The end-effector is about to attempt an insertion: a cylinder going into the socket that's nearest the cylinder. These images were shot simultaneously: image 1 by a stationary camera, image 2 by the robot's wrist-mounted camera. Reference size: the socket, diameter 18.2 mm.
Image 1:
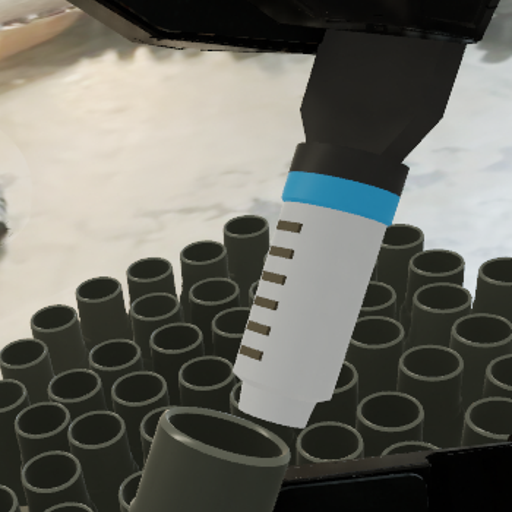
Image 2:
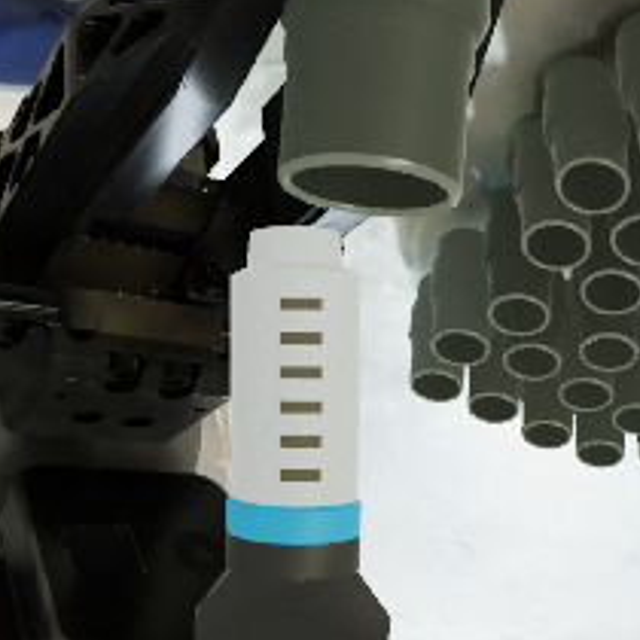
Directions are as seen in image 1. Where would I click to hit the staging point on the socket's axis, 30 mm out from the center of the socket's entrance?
(286, 242)
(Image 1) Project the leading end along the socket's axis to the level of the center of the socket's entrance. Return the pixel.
(259, 452)
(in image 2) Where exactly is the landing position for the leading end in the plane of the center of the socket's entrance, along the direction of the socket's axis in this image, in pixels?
(299, 184)
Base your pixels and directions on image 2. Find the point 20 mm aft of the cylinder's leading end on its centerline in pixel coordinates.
(295, 408)
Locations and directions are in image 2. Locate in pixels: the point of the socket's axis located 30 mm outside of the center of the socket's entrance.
(343, 453)
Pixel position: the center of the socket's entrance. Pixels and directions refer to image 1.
(226, 431)
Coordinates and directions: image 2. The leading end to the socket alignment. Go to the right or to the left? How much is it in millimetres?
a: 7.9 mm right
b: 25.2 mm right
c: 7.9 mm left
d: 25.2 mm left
a
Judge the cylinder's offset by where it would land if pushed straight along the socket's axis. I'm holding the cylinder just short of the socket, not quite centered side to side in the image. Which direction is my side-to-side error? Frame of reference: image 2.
Leftward.
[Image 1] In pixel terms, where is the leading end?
(271, 417)
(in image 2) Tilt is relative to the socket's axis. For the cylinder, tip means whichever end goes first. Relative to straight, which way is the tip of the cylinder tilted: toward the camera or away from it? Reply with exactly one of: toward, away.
toward
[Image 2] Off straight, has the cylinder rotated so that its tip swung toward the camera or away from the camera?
Toward the camera
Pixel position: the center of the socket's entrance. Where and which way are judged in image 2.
(368, 192)
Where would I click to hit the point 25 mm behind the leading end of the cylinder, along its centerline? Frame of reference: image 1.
(323, 249)
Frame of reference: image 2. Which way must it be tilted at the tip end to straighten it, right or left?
right
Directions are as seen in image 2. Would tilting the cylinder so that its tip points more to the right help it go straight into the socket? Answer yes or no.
yes
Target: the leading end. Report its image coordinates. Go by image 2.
(295, 233)
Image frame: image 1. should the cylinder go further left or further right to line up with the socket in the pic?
further left
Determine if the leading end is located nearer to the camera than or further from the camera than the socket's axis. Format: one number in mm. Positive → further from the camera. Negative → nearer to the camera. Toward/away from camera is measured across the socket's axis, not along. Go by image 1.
-5.4
